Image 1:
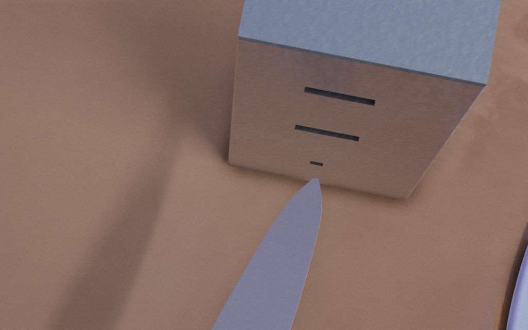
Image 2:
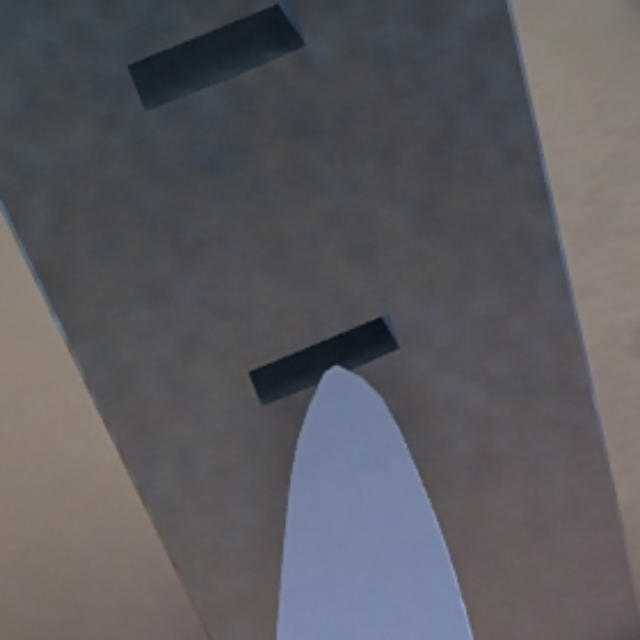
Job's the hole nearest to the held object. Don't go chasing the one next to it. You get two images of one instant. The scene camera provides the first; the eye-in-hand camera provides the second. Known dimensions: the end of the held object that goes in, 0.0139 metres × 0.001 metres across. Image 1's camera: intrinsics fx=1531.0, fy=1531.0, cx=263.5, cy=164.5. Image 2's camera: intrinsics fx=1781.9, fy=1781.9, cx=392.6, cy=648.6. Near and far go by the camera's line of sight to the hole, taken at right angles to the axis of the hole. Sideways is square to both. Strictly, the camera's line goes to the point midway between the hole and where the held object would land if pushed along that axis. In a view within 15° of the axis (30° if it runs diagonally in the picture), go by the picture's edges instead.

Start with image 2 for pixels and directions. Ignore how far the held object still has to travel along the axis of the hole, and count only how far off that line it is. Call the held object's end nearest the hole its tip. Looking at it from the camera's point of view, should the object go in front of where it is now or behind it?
behind

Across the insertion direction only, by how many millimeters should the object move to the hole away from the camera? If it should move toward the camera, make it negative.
+10.0 mm

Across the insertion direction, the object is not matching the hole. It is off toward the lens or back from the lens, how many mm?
Toward the lens, 10.0 mm.

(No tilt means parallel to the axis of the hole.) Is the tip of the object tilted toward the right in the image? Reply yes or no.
yes

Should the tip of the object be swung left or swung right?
It should be swung left.

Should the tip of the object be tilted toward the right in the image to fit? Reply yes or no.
no

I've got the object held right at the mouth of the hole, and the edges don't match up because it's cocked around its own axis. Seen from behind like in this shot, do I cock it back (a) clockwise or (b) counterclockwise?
a

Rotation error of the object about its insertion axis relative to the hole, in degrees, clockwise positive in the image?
-9
